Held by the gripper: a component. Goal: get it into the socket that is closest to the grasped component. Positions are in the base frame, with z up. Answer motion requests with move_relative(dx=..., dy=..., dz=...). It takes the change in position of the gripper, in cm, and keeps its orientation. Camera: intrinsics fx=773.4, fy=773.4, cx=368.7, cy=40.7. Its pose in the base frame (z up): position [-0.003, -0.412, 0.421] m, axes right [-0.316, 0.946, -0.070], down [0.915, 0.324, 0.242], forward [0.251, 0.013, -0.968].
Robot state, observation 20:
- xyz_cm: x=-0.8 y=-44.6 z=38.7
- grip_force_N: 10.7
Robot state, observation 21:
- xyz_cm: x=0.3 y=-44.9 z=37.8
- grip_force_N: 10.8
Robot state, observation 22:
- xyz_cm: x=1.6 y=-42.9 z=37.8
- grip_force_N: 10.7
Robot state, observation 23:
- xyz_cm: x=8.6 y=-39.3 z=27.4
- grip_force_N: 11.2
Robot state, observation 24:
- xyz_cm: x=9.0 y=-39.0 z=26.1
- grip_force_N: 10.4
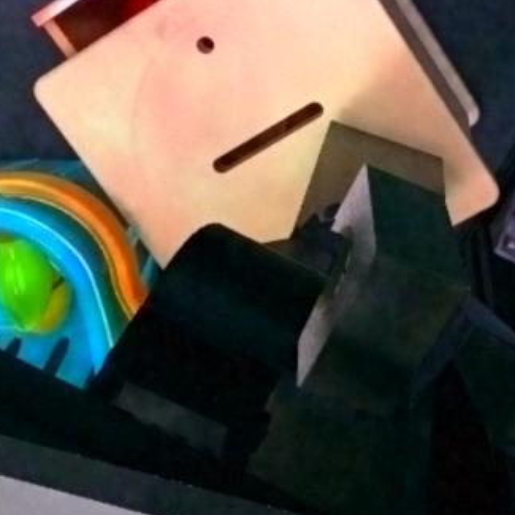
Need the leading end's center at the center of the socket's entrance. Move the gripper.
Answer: move_relative(dx=0.5, dy=0.0, dz=-0.2)
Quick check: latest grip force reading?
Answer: 10.4 N
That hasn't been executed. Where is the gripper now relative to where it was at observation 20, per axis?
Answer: x=9.8 y=5.6 z=-12.6
